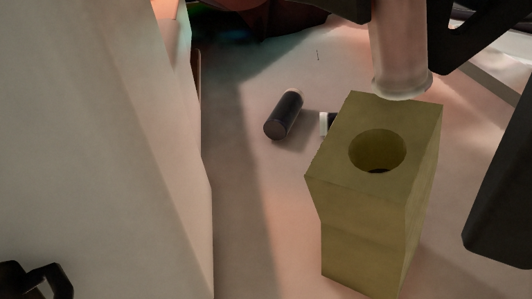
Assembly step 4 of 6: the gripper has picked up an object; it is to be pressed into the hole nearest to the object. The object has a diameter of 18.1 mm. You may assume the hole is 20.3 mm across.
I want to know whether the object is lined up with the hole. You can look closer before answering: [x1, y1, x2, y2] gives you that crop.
[220, 0, 510, 290]
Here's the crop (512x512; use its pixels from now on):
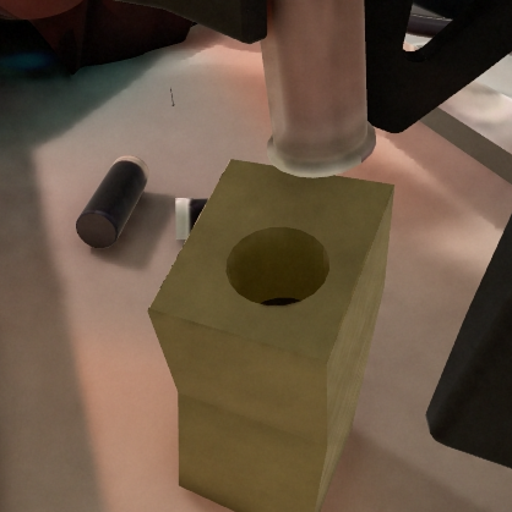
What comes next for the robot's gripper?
Swing the object's tail end 2 degrees right and 9 degrees to the near side, pivoting on its leading end. Shift the object 9.2 mm left and 6.5 mm to the near side. Then push it straight in.
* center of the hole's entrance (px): [276, 264]
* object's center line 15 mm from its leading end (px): [314, 73]
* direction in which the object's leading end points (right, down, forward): [0.29, 0.72, 0.63]
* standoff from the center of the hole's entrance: 24.9 mm
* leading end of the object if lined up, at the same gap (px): [267, 180]
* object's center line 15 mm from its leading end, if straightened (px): [319, 81]
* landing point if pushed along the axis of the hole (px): [322, 237]
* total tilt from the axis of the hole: 9 degrees
